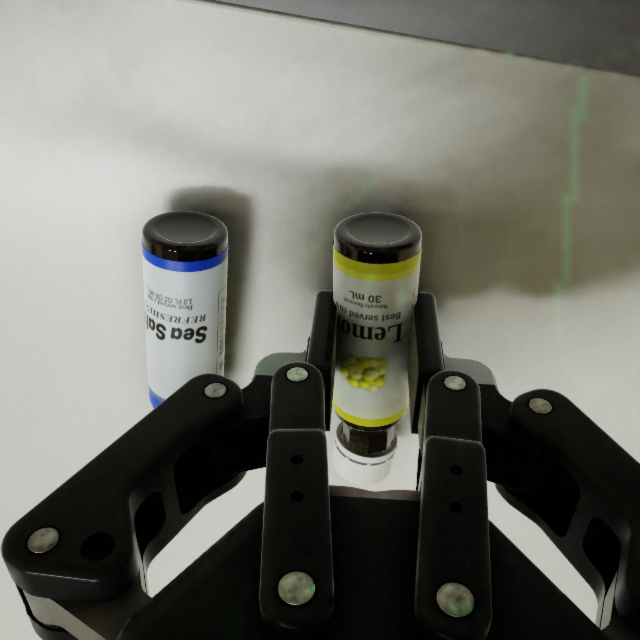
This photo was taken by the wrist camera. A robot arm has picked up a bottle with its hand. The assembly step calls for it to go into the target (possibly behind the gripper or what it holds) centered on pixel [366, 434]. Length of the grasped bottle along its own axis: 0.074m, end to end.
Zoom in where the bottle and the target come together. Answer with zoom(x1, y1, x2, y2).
zoom(270, 310, 500, 540)
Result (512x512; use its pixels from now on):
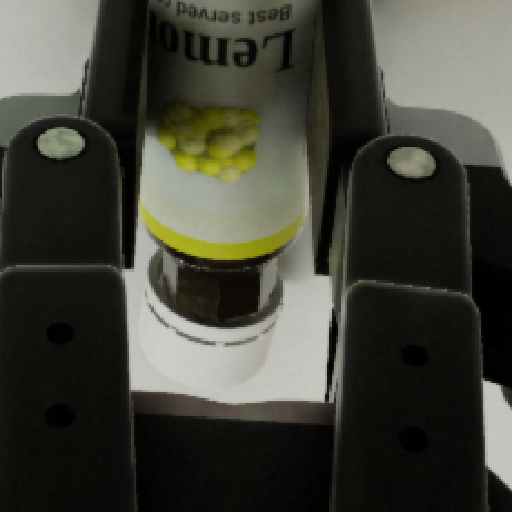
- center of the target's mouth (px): (215, 278)
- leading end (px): (218, 280)
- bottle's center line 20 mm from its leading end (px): (223, 174)
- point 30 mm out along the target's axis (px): (248, 119)
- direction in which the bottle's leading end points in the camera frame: [0.01, 0.83, 0.55]
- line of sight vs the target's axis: 47 degrees
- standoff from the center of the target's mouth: 2.4 mm
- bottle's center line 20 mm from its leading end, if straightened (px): (240, 176)
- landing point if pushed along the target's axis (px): (216, 292)

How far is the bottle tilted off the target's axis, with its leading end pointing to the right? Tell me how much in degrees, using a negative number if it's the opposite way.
+7

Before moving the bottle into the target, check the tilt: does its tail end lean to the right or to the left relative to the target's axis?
left

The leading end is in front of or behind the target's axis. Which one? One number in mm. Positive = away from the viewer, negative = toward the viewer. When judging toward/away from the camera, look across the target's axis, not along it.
-3.0

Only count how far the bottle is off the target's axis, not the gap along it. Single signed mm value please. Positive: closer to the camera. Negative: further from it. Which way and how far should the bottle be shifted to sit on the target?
-3.0
